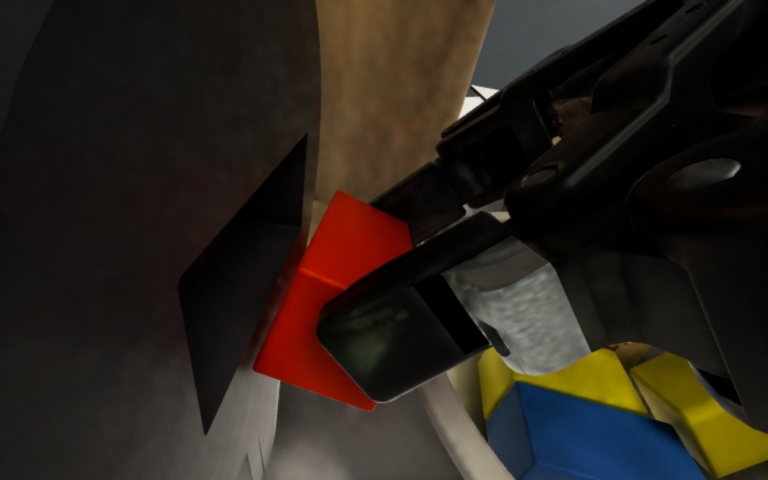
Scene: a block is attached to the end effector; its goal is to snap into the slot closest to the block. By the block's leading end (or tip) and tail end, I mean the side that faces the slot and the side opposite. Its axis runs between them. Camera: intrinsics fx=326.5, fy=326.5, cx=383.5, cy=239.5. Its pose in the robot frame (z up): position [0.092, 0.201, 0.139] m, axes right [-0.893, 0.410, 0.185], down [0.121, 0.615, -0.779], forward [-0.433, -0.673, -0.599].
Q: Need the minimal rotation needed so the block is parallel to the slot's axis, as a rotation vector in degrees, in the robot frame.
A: [7, 14, 4]

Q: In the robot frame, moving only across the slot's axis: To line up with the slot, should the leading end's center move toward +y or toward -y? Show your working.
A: Move toward the bottom of the picture ≈ -2.2 mm, along [0.29, 0.59, -0.75]
Move away from the viewer ≈ -22.4 mm, along [-0.33, -0.67, -0.66]
y: -2.2 × 0.59 + -22.4 × -0.67 = 13.7 mm
=> +y

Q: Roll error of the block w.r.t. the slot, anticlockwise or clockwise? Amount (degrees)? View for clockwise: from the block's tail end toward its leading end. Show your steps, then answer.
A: Across its leading end, its midline runs from [287, 294] to [323, 215]
Matched to the slot, that would run from [289, 290] to [321, 218]
So it's rolled about 9° clockwise
=> 9 degrees clockwise

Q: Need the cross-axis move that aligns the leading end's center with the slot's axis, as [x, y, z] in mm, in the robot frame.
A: [6.8, 13.7, 16.5]

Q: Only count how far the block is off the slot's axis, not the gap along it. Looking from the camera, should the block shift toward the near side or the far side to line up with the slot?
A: Near side

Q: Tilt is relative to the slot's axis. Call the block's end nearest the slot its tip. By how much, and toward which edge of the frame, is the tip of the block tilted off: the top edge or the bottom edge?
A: 14° toward the top edge

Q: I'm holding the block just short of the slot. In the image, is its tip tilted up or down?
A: Up

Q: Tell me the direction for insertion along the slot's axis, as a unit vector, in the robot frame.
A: [0.90, -0.45, 0.00]

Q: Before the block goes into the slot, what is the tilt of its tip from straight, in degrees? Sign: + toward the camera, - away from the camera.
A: +7°

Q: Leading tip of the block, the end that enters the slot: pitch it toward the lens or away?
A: Away

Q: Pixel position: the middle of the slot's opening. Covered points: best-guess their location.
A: [270, 241]

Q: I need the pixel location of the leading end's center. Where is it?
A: [304, 256]

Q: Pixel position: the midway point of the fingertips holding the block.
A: [344, 287]

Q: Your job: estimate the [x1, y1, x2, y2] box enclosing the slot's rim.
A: [176, 131, 307, 438]

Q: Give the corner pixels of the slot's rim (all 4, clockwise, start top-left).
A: [307, 131], [301, 229], [204, 438], [176, 281]

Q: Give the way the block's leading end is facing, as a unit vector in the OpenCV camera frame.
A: [-0.89, -0.41, -0.18]

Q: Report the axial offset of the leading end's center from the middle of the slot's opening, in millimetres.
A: 4.1

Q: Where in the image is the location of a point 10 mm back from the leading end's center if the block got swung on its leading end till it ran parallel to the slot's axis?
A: [340, 262]

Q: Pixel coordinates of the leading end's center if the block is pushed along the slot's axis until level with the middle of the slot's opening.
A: [289, 254]
